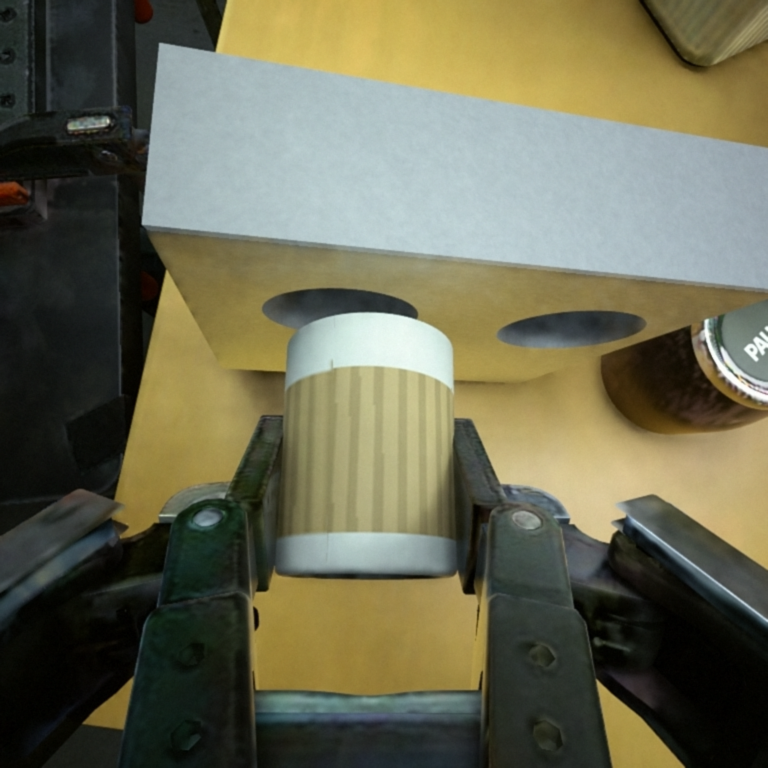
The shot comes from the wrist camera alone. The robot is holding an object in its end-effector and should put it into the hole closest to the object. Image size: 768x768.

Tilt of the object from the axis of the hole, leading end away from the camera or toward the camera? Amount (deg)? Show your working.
If it were straight, the object would be seen about 77° from end-on
It's seen about 64° from end-on
Its back end leans 77 - 64 = 13° toward the camera, so its leading end points away from the camera
=> 13° away
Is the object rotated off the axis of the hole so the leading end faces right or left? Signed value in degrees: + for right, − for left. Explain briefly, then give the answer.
Leading end at (370, 355)
50 mm back along its center line: (366, 557)
If it were straight, that would be at (366, 555)
The difference has a component of 1.9 px left
At about 4.29 px/mm, that's 1.9 / 4.29 = 0.4 mm
Its back end leans asin(0.4 / 50) = 0° that way
=> 0
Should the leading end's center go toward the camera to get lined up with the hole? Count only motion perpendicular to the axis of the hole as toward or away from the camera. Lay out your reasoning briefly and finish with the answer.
Leading end at (370, 355), hole at (341, 315)
Gap along the axis ≈ 13.9 mm
Pushed straight in, it lands at (371, 303)
Its miss has a component of 12.4 px toward the camera
Scale that way ≈ 1.12 px/mm
Offset = 12.4 / 1.12 = 11.1 mm
=> No
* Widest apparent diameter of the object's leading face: 165 px
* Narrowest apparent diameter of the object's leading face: 74 px
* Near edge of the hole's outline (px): (339, 288)
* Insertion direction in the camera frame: [0.01, -0.99, 0.16]
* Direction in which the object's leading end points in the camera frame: [0.01, -0.92, 0.39]
